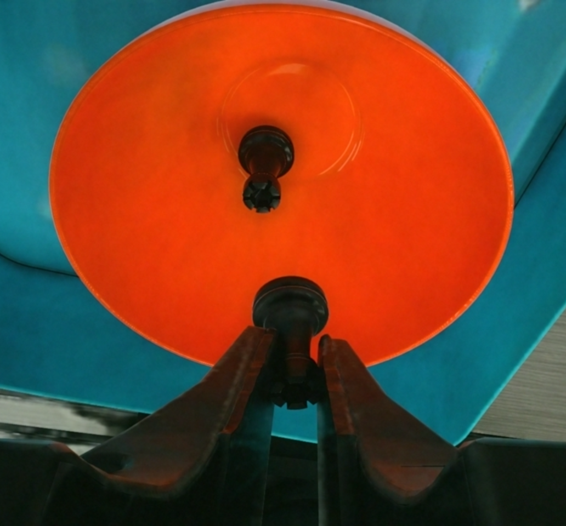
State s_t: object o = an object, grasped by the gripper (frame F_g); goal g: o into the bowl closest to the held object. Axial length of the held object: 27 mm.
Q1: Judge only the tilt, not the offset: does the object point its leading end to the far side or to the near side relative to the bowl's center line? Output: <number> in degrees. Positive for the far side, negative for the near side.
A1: 1
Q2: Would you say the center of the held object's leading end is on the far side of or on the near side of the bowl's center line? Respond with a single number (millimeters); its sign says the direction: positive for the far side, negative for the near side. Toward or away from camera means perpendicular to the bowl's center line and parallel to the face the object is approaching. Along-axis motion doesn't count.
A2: 6
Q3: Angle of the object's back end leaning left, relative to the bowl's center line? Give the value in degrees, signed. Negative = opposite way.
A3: -5
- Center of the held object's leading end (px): [289, 301]
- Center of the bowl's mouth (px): [283, 233]
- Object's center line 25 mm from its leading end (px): [295, 385]
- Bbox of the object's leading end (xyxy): [252, 274, 326, 327]
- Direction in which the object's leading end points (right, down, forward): [-0.09, -0.64, 0.76]
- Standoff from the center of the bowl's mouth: 19 mm
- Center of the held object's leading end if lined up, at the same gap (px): [280, 284]
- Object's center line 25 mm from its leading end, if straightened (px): [285, 386]
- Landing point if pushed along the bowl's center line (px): [292, 250]
